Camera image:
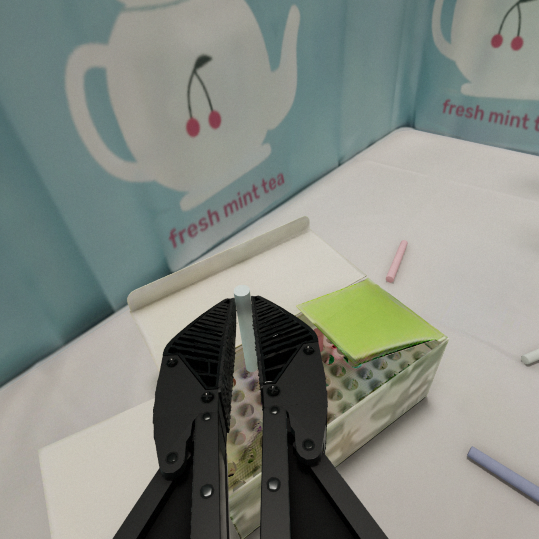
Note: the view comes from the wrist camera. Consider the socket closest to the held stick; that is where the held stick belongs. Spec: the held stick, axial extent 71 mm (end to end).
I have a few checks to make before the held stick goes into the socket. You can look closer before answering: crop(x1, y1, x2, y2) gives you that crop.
crop(210, 320, 310, 420)
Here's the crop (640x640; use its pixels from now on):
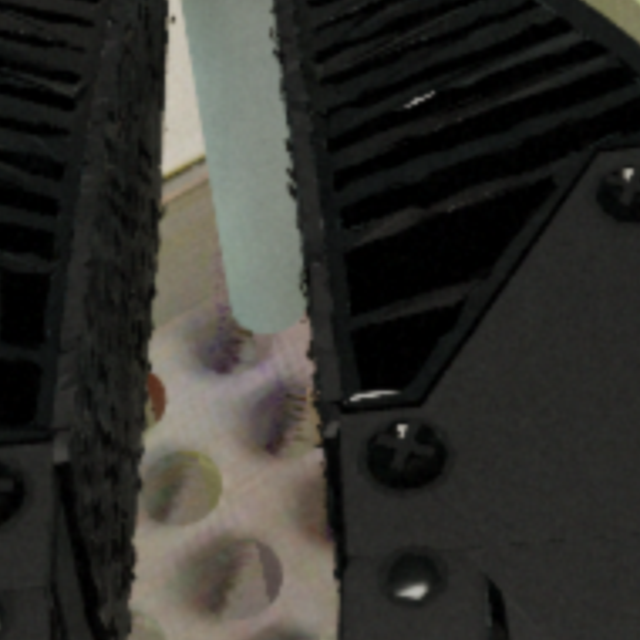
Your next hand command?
It's lined up and straight, so push it straight in.
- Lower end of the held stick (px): x=269, y=303
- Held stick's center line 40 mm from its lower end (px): x=235, y=50
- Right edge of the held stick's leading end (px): x=307, y=295
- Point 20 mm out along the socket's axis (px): x=271, y=315
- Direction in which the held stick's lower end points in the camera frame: [0.05, 0.75, 0.66]
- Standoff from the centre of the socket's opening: 22.4 mm
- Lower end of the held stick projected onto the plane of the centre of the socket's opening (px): x=291, y=422
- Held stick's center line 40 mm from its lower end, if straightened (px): x=222, y=49
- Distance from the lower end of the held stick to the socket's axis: 0.2 mm
